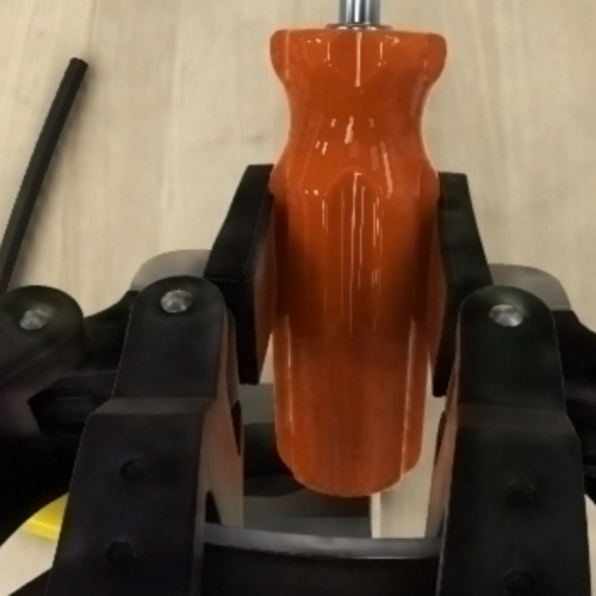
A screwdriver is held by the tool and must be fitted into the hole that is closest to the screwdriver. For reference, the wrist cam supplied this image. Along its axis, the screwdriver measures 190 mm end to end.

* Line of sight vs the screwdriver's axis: 51 degrees
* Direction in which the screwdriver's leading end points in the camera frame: [-0.02, 0.98, 0.19]
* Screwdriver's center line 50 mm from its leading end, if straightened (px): (332, 233)
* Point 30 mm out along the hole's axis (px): (249, 343)
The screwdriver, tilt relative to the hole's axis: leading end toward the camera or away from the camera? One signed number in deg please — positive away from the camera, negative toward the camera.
2
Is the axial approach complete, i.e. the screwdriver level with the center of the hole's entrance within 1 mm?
No
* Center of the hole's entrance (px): (265, 456)
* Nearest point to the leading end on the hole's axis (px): (261, 434)
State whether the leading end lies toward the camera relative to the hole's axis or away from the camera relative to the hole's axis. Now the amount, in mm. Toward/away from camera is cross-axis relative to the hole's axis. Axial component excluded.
Toward, 13.5 mm
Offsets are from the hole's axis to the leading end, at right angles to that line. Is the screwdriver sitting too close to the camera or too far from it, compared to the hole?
Too close
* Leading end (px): (348, 461)
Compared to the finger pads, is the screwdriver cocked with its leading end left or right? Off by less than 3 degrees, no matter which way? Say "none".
none
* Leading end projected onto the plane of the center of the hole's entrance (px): (350, 484)
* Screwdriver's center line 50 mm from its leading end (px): (353, 235)
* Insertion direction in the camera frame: [0.05, 0.98, 0.17]
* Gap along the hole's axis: 6.6 mm
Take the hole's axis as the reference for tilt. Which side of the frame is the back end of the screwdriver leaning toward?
Right
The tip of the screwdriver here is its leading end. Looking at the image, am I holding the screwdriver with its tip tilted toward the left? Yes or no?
Yes
